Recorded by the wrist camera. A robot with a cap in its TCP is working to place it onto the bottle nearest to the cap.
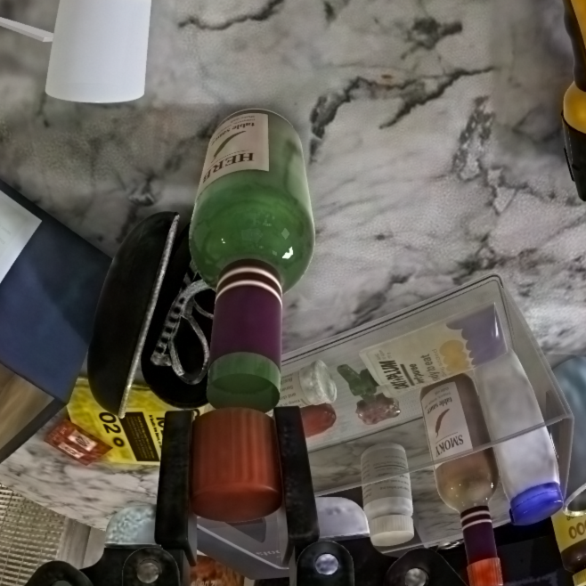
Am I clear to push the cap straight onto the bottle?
Not yet. Swing the cap's back end 5.3 deg left, pivoting on its leading end. Shift the cap 2 mm right and 2 mm closer to the camera. Then slide it straight on.
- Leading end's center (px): (232, 432)
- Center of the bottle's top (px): (242, 396)
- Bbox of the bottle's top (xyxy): [206, 373, 279, 417]
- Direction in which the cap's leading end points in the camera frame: [-0.01, -0.65, 0.76]
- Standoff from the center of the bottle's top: 11 mm
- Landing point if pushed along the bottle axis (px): (235, 399)
